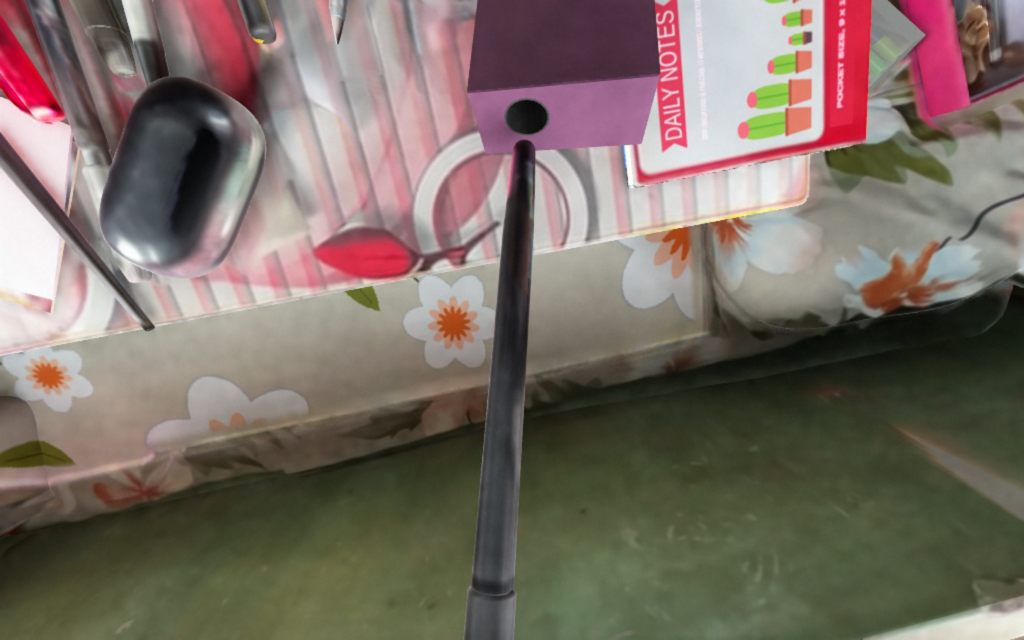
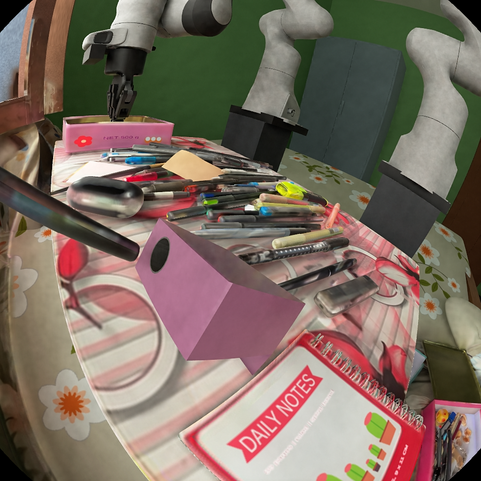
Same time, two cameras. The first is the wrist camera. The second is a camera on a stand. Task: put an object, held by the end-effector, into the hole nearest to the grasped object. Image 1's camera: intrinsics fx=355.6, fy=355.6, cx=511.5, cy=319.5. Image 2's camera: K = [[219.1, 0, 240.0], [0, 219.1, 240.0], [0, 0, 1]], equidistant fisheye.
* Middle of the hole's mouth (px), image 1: [526, 117]
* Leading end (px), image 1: [524, 146]
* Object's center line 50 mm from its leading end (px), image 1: [514, 287]
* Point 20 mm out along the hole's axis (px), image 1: [524, 170]
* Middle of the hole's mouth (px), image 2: [159, 254]
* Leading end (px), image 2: [136, 253]
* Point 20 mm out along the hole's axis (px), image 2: [111, 236]
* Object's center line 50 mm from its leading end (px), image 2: [12, 191]
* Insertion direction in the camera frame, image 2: [0.63, 0.34, 0.70]
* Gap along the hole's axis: 8.3 mm
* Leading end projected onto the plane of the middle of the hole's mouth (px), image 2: [155, 260]
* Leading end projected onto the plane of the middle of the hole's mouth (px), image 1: [525, 125]
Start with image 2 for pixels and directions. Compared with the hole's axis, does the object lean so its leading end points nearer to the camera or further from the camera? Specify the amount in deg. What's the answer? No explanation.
Further, 1°
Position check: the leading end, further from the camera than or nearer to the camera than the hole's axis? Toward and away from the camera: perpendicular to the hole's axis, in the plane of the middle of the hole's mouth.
Further
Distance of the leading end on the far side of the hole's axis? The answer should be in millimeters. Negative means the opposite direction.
+1.6
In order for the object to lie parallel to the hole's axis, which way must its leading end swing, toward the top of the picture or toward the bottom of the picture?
Up
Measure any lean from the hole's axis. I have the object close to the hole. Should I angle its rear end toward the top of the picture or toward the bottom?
Bottom
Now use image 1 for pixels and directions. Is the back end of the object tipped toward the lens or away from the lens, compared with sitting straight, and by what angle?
Toward the lens, 3°
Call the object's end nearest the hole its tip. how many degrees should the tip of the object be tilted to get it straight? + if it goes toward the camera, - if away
+3°
